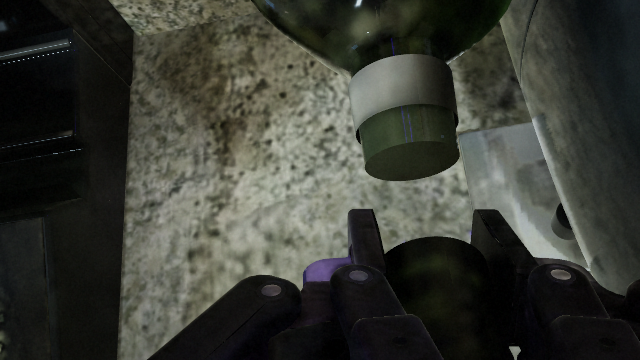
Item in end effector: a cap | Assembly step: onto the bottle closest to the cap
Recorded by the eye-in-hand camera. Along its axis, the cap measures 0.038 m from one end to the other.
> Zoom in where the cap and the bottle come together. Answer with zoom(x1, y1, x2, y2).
zoom(320, 40, 640, 360)
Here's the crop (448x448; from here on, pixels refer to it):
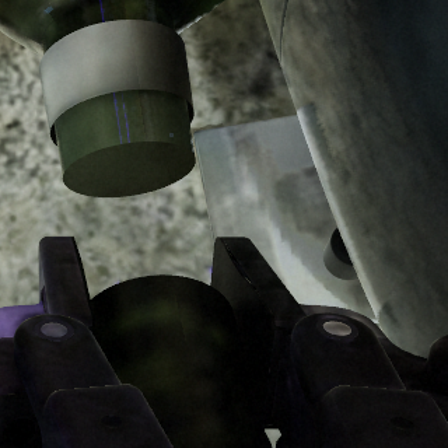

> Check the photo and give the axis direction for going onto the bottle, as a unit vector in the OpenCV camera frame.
[-0.08, -0.92, 0.39]

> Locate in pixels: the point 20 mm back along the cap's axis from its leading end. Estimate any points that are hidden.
[169, 421]

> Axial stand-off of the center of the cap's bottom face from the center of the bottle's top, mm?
33.2 mm

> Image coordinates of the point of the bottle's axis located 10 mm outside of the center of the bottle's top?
[136, 216]

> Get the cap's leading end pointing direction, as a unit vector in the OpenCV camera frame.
[0.00, -0.65, 0.76]

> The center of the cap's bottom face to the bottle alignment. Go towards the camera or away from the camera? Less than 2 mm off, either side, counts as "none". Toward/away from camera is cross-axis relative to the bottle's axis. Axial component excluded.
none

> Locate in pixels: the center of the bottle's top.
[128, 171]

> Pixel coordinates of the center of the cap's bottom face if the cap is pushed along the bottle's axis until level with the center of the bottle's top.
[127, 172]

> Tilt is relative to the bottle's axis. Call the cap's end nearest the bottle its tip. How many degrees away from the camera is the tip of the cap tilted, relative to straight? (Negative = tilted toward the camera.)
27°

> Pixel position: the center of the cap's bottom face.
[153, 331]

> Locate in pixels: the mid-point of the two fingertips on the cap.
[141, 276]
